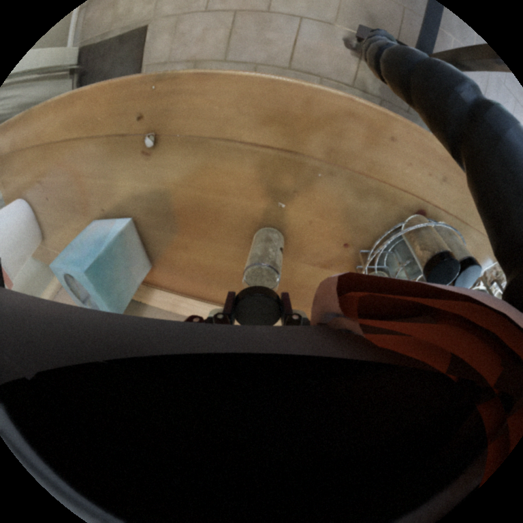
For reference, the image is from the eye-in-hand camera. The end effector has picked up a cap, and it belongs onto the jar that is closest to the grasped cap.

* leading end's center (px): (257, 304)
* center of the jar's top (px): (260, 284)
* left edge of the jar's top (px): (242, 281)
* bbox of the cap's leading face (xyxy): [233, 285, 280, 321]
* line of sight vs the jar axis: 47 degrees
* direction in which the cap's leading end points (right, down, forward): [-0.02, -0.49, 0.87]
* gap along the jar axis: 37.6 mm
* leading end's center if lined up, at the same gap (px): (254, 312)
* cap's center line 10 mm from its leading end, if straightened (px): (255, 313)
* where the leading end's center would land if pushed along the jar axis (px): (262, 276)
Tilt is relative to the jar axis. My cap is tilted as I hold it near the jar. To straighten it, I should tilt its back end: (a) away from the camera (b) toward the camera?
a
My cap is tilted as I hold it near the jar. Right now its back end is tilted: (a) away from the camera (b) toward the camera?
b
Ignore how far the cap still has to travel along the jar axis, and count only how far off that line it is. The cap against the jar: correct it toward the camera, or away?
away
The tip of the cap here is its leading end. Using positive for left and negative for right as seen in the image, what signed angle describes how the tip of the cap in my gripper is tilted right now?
8°
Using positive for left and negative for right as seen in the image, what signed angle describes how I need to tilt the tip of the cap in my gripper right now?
-8°
